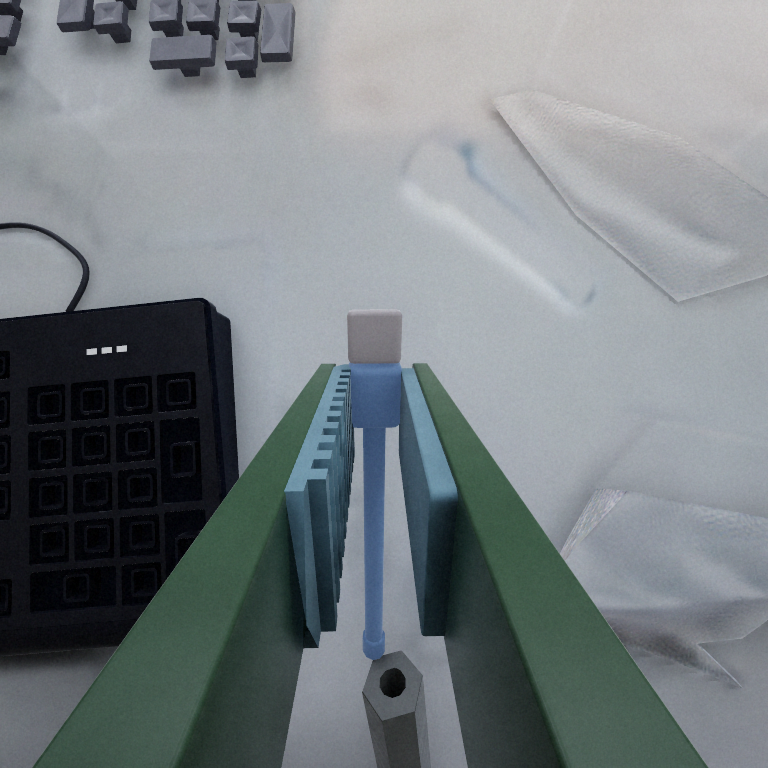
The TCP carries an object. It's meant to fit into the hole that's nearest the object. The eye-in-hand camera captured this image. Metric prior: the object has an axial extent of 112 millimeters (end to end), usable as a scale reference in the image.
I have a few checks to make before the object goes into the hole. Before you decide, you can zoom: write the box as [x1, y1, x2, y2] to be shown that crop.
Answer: [310, 570, 460, 720]
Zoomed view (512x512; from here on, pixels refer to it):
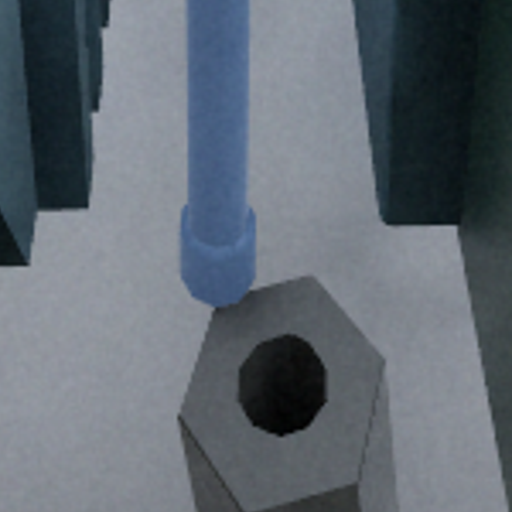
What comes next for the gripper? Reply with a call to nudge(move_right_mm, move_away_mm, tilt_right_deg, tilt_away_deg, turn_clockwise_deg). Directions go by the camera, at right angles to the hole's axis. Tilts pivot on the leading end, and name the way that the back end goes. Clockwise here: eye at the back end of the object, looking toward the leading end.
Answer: nudge(4.3, -10.0, -5, 1, 0)
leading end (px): (218, 272)
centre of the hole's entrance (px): (282, 384)
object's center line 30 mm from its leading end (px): (213, 56)
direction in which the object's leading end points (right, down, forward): [0.00, 0.93, 0.37]
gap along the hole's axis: 0.9 mm
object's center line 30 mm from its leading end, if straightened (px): (181, 55)
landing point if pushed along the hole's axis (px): (219, 278)
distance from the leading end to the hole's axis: 10.8 mm
